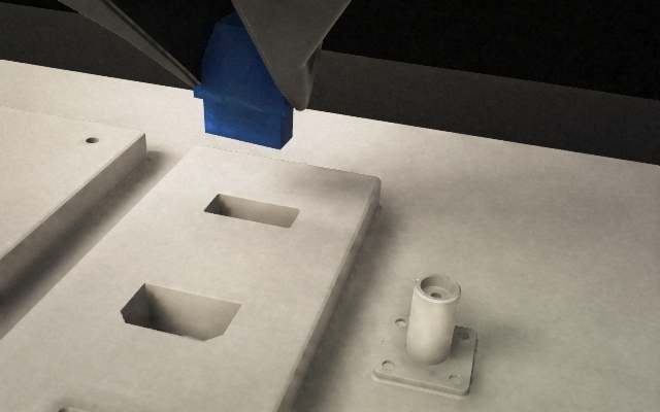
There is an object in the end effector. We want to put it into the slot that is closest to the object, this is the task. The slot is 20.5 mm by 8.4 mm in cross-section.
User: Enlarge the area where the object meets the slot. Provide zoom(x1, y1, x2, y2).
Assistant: zoom(100, 0, 400, 300)
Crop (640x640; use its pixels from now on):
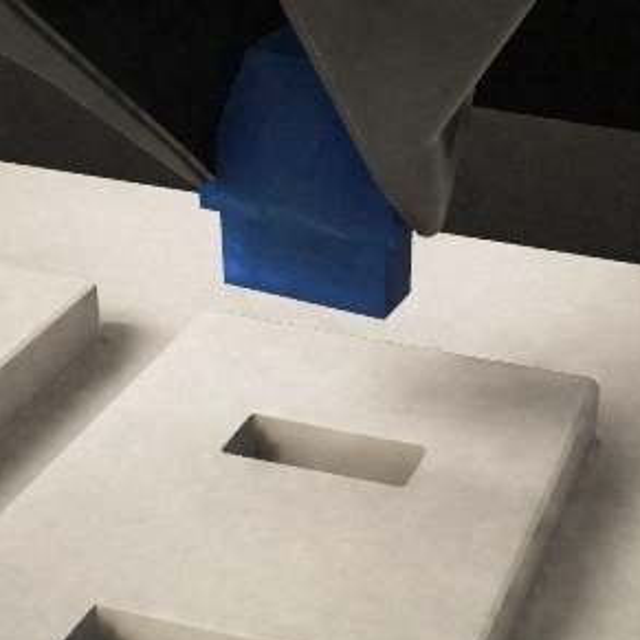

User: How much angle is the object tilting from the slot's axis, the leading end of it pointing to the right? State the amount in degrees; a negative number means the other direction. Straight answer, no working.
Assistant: 0

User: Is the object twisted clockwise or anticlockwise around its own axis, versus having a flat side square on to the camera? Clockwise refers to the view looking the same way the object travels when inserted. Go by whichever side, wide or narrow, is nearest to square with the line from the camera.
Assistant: clockwise

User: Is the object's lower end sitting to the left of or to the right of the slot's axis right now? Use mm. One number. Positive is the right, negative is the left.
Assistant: -0.6

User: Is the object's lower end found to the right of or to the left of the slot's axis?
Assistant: left

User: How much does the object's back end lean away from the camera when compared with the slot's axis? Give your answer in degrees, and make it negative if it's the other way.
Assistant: -2

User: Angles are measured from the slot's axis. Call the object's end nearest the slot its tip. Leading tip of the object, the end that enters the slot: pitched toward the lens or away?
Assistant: Away

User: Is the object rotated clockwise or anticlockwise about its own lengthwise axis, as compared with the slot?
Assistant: clockwise

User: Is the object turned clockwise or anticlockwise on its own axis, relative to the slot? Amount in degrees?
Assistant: 5 deg clockwise

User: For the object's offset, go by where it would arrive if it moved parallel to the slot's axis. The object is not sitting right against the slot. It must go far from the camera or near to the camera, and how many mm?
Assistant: Near to the camera, by 1.6 mm.

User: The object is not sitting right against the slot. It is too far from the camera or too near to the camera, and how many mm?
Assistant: Too far from the camera, by 1.6 mm.

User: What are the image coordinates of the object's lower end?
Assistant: (317, 287)

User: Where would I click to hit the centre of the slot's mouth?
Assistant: (325, 448)

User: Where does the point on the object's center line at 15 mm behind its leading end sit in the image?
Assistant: (315, 149)

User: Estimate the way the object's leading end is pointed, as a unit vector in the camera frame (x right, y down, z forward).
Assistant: [-0.05, 0.83, 0.56]

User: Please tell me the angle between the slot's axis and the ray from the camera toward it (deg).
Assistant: 58

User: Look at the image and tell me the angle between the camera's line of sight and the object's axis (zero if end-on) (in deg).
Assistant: 61

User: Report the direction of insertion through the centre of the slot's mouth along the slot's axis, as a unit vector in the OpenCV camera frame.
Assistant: [-0.05, 0.85, 0.53]

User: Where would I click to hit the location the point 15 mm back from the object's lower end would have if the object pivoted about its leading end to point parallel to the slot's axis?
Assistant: (315, 146)

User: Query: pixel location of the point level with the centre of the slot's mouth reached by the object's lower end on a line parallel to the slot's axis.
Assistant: (319, 440)

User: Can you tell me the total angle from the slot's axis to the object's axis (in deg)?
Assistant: 2
